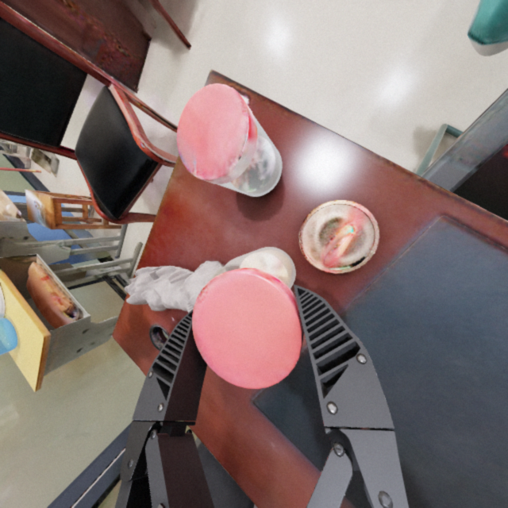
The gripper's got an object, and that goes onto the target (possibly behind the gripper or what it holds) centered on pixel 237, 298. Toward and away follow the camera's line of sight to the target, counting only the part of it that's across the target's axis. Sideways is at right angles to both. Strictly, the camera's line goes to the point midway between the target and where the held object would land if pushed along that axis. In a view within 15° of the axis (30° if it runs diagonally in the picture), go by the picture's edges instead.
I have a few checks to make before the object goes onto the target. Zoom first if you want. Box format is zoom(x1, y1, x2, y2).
zoom(180, 220, 380, 420)
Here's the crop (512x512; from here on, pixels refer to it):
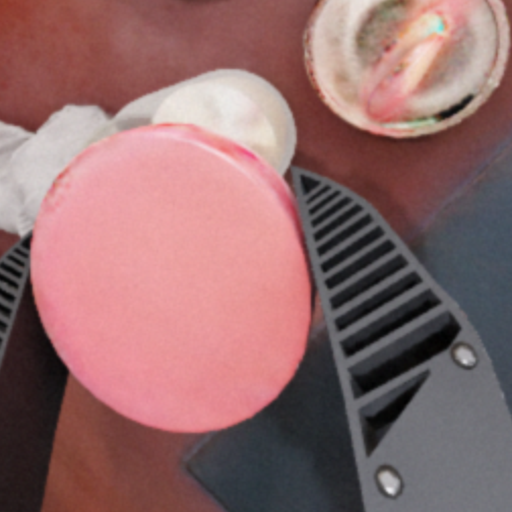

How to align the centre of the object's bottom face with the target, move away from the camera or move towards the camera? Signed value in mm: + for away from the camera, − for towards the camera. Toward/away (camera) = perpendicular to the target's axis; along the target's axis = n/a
18.4

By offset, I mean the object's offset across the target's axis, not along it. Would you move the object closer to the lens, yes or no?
No

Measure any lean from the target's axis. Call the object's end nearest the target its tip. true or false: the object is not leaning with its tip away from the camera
false

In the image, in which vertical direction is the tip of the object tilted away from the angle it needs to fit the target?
Down
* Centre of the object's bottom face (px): [177, 256]
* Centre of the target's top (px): [147, 202]
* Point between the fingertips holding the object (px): [177, 183]
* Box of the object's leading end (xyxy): [62, 123, 316, 391]
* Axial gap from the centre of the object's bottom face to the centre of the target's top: 31.6 mm
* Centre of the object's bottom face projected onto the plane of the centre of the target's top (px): [216, 209]
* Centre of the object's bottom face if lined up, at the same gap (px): [96, 244]
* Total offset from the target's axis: 25.8 mm
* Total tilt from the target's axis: 9 degrees
